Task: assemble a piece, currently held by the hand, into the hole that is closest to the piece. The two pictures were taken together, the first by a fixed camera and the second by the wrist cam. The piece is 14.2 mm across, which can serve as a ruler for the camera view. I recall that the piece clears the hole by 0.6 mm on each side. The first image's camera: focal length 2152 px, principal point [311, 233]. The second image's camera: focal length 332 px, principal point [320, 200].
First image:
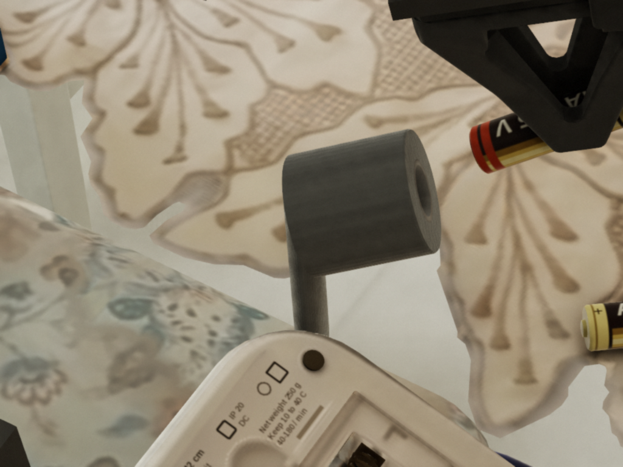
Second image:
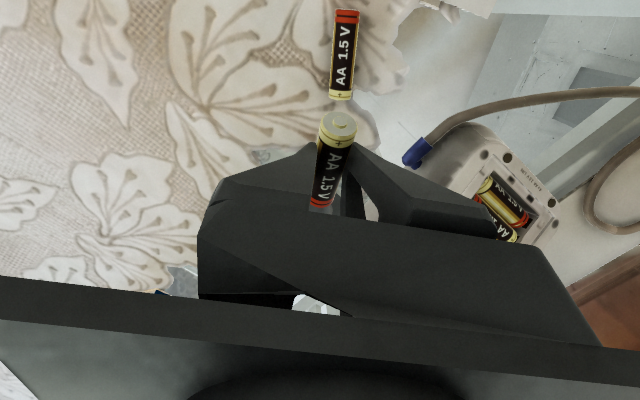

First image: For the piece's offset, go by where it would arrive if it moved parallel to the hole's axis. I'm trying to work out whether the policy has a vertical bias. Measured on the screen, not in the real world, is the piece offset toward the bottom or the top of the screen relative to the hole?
Top
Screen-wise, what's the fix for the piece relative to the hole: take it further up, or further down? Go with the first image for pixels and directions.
Take it further down on the screen.
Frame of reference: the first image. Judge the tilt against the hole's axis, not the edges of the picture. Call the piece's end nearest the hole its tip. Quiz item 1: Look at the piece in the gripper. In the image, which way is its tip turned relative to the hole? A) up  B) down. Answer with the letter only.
B
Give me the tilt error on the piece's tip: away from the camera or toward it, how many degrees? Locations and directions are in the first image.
Away from the camera, 7°
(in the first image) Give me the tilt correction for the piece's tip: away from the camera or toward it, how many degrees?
Toward the camera, 7°
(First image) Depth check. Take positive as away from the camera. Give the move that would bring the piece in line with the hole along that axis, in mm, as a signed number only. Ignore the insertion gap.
+6.5
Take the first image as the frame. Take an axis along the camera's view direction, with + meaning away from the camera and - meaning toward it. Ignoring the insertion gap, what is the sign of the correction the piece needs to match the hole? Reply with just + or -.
+
